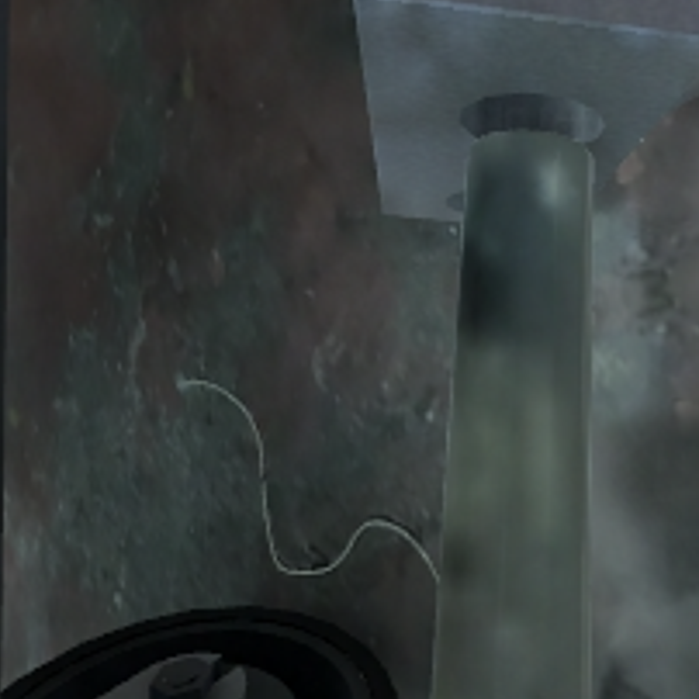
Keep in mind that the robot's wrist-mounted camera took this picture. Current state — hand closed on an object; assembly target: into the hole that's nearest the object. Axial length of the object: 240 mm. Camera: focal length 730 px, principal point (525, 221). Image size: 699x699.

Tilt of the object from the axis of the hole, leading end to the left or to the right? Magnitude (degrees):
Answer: right, 0.1°

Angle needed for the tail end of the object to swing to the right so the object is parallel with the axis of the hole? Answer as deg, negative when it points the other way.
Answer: 0.1
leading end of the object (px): (530, 150)
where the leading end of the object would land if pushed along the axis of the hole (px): (531, 135)
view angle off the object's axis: 69.5°
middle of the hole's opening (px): (531, 124)
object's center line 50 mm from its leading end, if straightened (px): (516, 381)
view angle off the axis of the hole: 67.4°
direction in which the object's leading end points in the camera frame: [0.06, -0.96, 0.26]
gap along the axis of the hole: 3 mm
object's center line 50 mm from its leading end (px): (515, 381)

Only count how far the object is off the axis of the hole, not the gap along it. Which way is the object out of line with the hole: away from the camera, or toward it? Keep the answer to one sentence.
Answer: It is out of line away from the camera.

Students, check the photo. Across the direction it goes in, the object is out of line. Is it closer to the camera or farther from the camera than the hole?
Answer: Farther

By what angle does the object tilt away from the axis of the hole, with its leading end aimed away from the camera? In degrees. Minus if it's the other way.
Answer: 0.0
